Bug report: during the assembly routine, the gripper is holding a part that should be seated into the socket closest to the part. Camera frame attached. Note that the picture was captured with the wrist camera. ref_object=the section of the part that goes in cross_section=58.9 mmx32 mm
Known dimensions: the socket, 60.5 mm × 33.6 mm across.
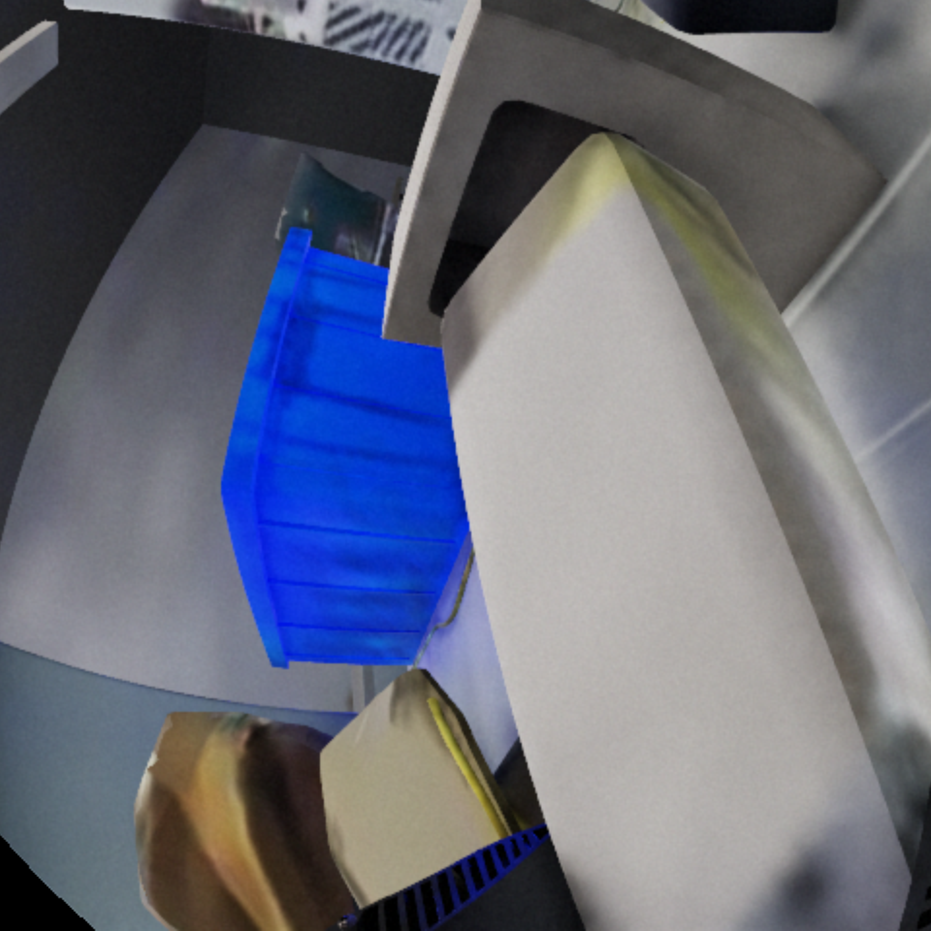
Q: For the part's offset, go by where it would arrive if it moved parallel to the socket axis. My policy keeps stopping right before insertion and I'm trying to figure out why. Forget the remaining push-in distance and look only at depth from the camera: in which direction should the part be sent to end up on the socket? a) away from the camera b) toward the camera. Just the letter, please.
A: a
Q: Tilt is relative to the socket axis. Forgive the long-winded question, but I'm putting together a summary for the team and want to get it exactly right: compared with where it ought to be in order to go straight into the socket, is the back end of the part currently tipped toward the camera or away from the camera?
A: Away
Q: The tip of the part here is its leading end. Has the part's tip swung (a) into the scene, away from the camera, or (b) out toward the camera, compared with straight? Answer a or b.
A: b
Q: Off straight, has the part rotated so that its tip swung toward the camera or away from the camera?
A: Toward the camera
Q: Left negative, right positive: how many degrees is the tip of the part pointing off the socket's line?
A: -4°
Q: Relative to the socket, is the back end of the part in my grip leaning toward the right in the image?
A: Yes
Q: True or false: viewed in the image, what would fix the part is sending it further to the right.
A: False
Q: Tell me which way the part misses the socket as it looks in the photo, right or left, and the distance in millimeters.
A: Right, 7.8 millimeters
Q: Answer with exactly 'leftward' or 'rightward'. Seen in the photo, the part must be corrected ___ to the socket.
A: leftward
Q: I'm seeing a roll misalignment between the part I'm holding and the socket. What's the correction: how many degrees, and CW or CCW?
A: 14° CCW
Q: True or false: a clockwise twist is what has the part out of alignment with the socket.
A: True
